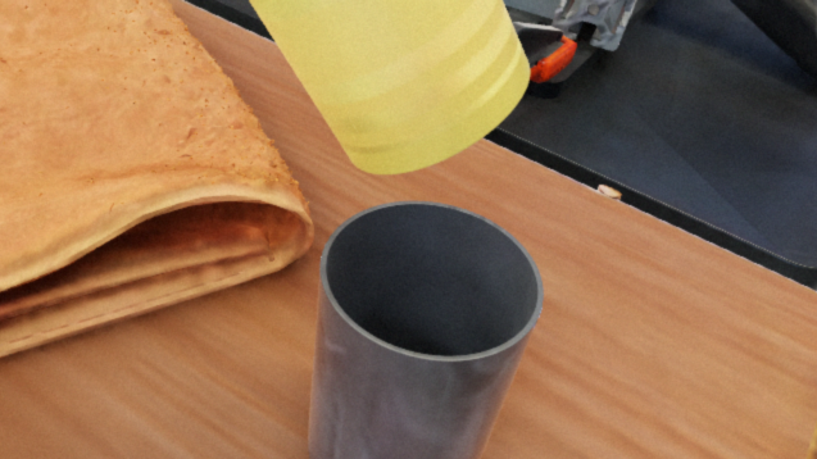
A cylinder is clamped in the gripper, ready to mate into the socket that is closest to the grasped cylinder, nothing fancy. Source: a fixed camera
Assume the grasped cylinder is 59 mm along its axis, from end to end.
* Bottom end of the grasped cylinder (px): (435, 109)
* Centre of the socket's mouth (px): (432, 272)
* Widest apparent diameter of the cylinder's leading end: 203 px
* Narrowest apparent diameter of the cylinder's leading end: 91 px
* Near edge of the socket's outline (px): (416, 352)
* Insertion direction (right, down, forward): [-0.10, 0.70, 0.70]
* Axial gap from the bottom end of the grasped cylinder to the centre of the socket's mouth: 41.0 mm
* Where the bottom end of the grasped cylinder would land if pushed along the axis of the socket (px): (399, 297)
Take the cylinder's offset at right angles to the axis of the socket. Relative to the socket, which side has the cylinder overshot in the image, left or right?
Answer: Left
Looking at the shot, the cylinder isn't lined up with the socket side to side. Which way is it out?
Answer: Left
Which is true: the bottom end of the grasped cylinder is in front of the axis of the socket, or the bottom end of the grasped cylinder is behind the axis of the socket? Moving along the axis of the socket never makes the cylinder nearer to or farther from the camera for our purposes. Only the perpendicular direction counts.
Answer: In front
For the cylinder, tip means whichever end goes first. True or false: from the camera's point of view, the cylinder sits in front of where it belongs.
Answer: True
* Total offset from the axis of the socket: 9.9 mm
